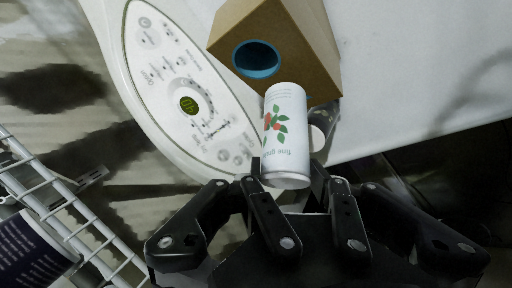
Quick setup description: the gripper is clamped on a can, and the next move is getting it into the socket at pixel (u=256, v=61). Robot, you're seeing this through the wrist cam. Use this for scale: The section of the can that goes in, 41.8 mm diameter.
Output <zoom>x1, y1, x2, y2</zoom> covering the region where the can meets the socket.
<zoom>180, 0, 390, 210</zoom>
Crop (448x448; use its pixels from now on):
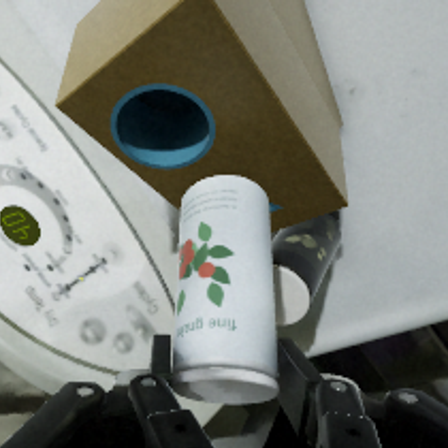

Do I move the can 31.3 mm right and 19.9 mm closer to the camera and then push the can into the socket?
No. That move goes the wrong way. Shift the can 31.3 mm left and 19.9 mm closer to the camera. Then guide it straight in.
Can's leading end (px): (224, 203)
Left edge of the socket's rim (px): (116, 129)
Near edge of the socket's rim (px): (161, 89)
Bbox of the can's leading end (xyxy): [182, 173, 267, 228]
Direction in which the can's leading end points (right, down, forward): [0.08, -0.91, 0.41]
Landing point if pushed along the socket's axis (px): (225, 166)
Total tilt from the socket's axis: 0 degrees
